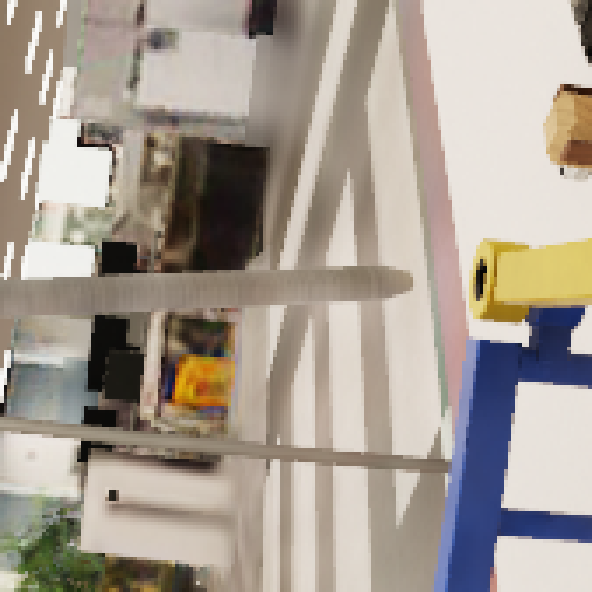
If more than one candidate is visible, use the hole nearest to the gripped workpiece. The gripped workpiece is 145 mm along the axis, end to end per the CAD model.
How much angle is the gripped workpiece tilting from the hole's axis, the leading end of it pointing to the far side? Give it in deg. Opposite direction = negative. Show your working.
If it were straight, the gripped workpiece would be seen about 77° from end-on
It's seen about 63° from end-on
Its back end leans 77 - 63 = 14° to the near side, so its leading end points to the far side
Answer: 14
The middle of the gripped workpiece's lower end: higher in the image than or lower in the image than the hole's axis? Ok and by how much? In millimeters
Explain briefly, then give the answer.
Leading end at (409, 281), hole at (480, 279)
Gap along the axis ≈ 11.5 mm
Pushed straight in, it lands at (473, 289)
Its miss has a component of 10.9 px toward the bottom of the picture
Scale that way ≈ 5.84 px/mm
Offset = 10.9 / 5.84 = 1.9 mm
Answer: lower, 1.9 mm
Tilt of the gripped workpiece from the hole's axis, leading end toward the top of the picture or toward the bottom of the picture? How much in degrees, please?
up, 8°
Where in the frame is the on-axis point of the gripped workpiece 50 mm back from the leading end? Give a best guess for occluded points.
(127, 293)
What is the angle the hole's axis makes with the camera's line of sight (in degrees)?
75°
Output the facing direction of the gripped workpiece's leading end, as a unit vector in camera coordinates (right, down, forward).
[0.97, -0.02, 0.26]
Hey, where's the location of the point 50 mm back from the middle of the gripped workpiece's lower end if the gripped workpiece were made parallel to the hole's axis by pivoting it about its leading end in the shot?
(119, 246)
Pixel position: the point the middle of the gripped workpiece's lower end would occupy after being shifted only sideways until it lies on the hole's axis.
(415, 271)
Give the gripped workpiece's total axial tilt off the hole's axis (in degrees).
17°
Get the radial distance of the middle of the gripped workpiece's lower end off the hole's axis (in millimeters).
4.0 mm
